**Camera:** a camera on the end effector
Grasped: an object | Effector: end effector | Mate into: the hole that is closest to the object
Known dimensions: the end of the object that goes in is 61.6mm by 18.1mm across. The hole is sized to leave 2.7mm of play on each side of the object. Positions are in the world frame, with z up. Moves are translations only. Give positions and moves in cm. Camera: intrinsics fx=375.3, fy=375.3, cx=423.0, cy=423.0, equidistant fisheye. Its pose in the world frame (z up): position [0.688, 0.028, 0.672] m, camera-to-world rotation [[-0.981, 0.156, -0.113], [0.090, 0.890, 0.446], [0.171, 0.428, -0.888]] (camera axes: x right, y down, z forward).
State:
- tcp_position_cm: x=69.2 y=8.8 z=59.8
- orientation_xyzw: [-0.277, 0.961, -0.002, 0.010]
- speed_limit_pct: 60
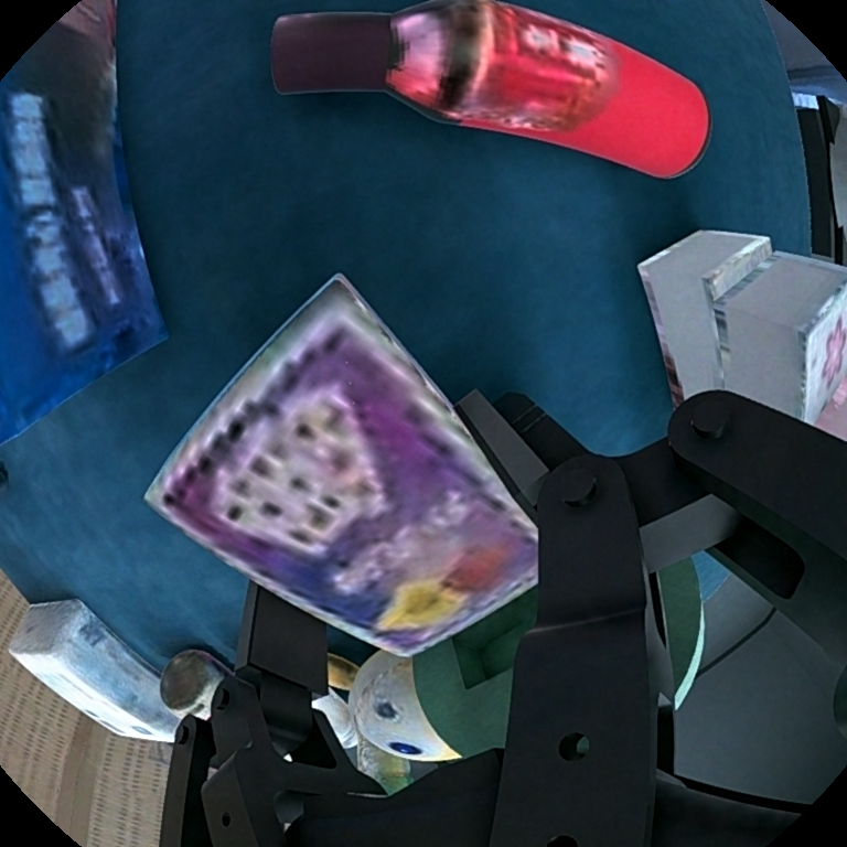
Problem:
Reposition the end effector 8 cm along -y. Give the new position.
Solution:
x=69.2 y=0.8 z=59.8
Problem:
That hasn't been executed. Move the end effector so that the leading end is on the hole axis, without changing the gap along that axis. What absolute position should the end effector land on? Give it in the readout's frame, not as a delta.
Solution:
x=68.4 y=8.3 z=60.5
